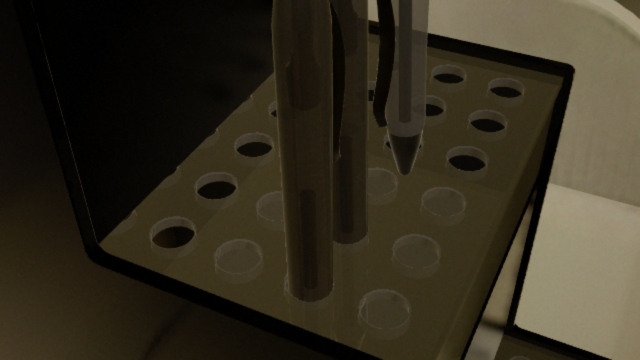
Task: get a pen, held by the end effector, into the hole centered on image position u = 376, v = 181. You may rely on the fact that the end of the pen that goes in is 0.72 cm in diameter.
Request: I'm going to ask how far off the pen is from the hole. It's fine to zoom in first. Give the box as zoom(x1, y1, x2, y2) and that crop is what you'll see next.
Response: zoom(300, 20, 470, 190)
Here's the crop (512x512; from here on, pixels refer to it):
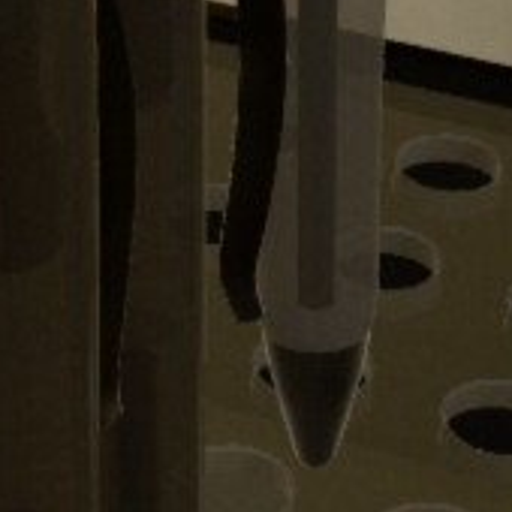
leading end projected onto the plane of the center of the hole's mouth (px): [315, 468]
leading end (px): [315, 460]
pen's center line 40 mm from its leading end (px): [317, 59]
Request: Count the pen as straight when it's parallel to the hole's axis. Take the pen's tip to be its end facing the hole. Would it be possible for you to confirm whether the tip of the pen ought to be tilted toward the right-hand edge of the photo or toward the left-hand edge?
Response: It ought to be tilted toward the left-hand edge.
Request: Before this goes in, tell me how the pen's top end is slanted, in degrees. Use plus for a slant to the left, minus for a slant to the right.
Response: +2.8°
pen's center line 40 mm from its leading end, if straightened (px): [341, 67]
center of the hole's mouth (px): [230, 486]
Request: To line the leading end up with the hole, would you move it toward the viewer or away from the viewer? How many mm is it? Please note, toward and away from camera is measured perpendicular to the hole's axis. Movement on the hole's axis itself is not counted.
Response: toward, 3 mm
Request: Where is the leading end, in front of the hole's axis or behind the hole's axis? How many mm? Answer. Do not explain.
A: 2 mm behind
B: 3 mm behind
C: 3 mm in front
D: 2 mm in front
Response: B
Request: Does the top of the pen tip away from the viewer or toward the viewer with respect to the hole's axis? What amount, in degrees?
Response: away, 2.0 degrees
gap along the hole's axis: 1 mm
